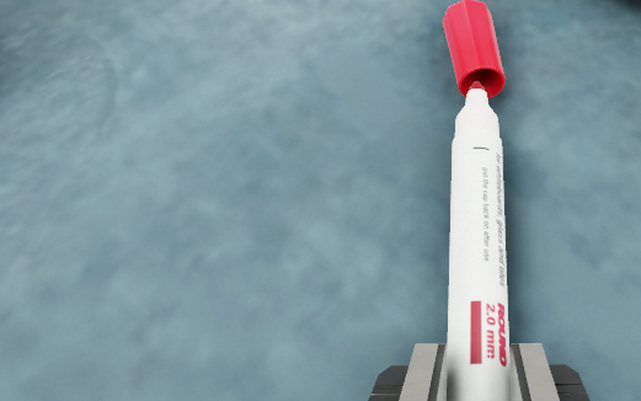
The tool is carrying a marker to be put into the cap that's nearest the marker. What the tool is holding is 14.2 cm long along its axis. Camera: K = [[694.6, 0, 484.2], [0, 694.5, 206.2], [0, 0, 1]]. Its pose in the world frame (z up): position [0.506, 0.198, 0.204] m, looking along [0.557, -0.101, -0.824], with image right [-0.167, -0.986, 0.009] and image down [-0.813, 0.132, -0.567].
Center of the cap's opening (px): (482, 84)
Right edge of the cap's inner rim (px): (502, 79)
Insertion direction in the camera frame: [-0.17, -0.81, 0.56]
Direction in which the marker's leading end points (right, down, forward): [-0.01, -0.80, 0.61]
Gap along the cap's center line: 1 mm
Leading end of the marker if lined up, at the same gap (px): (482, 87)
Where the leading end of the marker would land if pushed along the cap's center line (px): (476, 79)
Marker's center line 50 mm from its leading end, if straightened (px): (506, 213)
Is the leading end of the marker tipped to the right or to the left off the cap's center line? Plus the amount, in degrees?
Right, 8 degrees
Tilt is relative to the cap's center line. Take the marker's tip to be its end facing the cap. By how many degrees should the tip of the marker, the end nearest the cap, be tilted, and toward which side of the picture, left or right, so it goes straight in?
8° to the left
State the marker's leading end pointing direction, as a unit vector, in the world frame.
[0.99, -0.16, -0.05]
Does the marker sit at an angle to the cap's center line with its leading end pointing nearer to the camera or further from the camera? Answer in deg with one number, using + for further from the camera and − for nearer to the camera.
4
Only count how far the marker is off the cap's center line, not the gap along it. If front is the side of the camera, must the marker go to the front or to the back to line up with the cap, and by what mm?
To the back, 3 mm.
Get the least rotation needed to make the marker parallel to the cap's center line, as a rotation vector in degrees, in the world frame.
[0, -3, 9]
